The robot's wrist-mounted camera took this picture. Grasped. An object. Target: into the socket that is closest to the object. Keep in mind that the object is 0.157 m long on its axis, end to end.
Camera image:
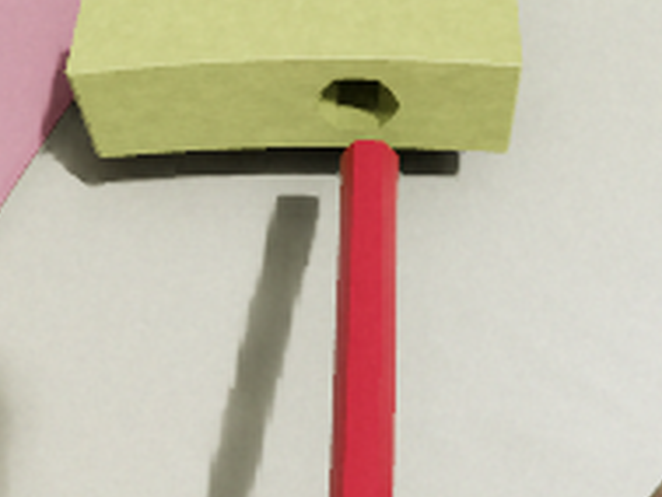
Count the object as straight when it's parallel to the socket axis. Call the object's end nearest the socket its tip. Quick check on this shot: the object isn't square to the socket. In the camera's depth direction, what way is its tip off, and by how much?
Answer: Away from the camera, 2°

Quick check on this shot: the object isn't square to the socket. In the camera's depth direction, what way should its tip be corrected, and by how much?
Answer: Toward the camera, 2°

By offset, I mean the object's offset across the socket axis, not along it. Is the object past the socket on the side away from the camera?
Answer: Yes

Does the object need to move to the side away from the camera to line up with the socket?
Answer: No

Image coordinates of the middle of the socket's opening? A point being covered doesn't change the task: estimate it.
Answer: [356, 104]

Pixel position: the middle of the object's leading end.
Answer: [369, 155]

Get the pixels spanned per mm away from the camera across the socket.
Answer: 4.0

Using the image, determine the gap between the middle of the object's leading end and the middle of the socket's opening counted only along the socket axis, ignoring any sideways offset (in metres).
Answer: 0.010

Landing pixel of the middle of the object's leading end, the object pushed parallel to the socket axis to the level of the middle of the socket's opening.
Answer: [370, 111]

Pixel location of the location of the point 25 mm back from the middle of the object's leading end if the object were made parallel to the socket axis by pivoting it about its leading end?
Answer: [366, 278]
